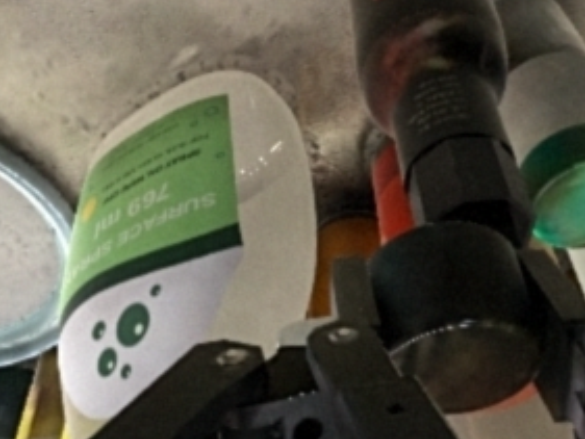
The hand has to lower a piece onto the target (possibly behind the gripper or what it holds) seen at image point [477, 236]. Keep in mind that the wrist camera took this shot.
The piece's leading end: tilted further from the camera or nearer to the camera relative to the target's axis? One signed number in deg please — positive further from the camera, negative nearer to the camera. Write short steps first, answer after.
Leading end at [437, 275]
20 mm back along its center line: [454, 350]
If it were straight, that would be at [454, 350]
The difference has a component of 0.3 px further from the camera
At about 2.87 px/mm, that's 0.3 / 2.87 = 0.1 mm
Its back end leans asin(0.1 / 20) = 0° that way
Answer: 0
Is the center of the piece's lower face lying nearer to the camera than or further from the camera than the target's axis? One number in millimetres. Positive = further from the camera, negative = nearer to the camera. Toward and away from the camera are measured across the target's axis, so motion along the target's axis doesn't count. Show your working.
Leading end at [437, 275], target at [477, 236]
Gap along the axis ≈ 20.1 mm
Pushed straight on, it lands at [423, 212]
Its miss has a component of 36.3 px nearer to the camera
Scale that way ≈ 2.86 px/mm
Offset = 36.3 / 2.86 = 12.7 mm
Answer: -12.7
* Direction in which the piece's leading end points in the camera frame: [-0.04, -0.74, 0.68]
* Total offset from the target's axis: 16.8 mm
